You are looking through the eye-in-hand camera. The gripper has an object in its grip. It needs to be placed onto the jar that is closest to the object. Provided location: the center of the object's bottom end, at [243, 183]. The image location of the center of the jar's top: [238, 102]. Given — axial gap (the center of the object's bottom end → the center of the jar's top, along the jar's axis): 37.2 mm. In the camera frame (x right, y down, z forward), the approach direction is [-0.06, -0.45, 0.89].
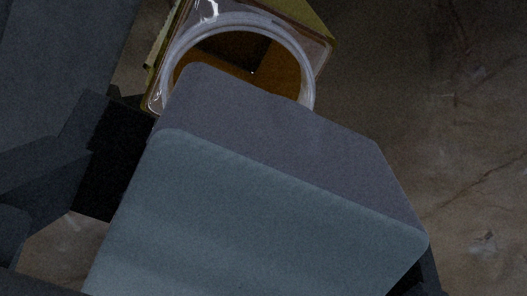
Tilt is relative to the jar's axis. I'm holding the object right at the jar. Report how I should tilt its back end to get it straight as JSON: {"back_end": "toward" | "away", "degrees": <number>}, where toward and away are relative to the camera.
{"back_end": "toward", "degrees": 5}
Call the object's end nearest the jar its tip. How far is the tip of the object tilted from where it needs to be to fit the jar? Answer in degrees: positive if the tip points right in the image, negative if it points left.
+3°
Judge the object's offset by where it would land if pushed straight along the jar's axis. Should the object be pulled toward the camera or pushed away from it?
pulled
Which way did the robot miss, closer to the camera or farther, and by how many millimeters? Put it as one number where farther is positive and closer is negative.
+7.4 mm
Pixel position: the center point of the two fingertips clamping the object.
[256, 180]
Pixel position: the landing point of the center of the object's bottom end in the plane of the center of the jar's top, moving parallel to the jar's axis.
[239, 123]
